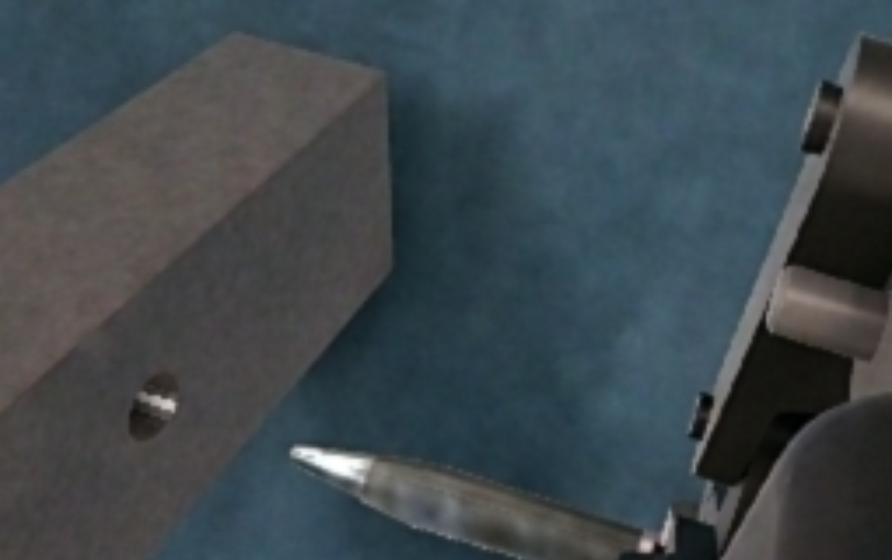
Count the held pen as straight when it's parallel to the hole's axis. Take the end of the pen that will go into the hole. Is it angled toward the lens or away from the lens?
Toward the lens

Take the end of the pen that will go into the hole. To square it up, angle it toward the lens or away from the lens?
Away from the lens

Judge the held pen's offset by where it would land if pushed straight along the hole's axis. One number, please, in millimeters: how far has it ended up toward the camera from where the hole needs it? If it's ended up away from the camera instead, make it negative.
-9 mm

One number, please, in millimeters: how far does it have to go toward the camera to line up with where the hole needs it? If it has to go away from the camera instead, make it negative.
+9 mm
